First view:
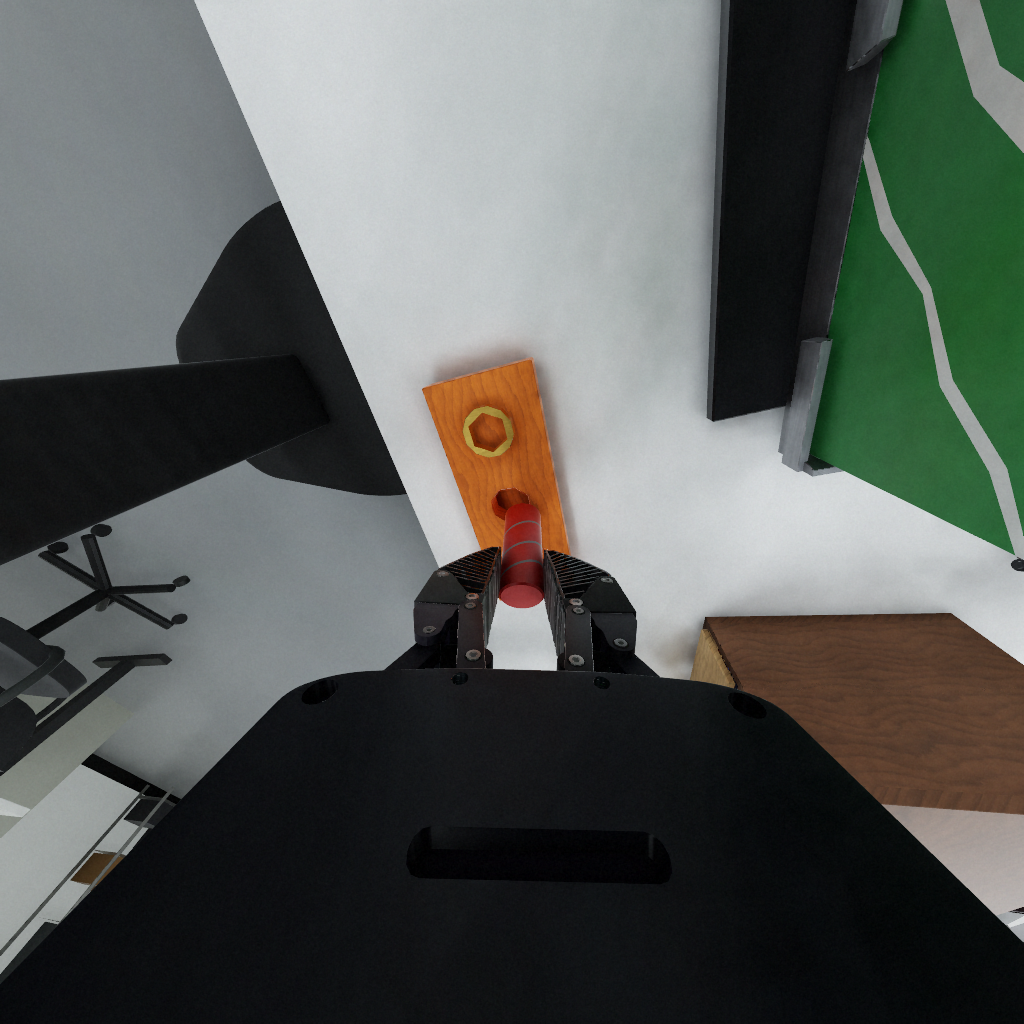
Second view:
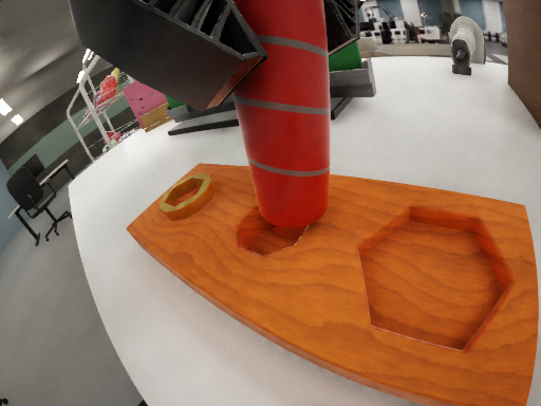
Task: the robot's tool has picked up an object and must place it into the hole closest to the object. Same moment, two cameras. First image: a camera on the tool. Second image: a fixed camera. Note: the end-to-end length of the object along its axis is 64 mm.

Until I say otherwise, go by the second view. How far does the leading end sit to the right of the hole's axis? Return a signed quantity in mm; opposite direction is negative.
10

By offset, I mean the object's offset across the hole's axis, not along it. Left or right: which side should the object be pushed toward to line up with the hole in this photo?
left

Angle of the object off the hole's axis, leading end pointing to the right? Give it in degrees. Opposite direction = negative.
-9

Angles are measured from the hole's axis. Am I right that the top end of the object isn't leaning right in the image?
No

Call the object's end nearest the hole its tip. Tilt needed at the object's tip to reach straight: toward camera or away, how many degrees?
Toward, 7°

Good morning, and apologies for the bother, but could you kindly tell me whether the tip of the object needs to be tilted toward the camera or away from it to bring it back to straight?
Toward

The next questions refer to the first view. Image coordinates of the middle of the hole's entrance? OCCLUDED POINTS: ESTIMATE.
[511, 505]

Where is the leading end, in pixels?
[523, 515]

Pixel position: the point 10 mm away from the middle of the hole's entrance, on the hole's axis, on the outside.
[509, 513]

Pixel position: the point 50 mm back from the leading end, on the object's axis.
[521, 575]

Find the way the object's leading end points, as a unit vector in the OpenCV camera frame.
[0.04, -0.66, 0.75]

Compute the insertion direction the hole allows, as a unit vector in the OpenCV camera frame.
[0.11, -0.51, 0.85]

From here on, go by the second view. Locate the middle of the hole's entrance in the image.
[271, 223]

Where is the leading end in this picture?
[293, 203]

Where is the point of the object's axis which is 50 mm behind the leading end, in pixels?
[275, 47]

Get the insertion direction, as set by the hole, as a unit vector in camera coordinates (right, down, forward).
[0.31, 0.75, 0.59]

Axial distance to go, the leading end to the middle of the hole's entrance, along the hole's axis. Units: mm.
5 mm

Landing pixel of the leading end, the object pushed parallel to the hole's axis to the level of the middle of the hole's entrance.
[296, 212]

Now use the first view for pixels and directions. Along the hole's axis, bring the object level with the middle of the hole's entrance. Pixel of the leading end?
[523, 512]
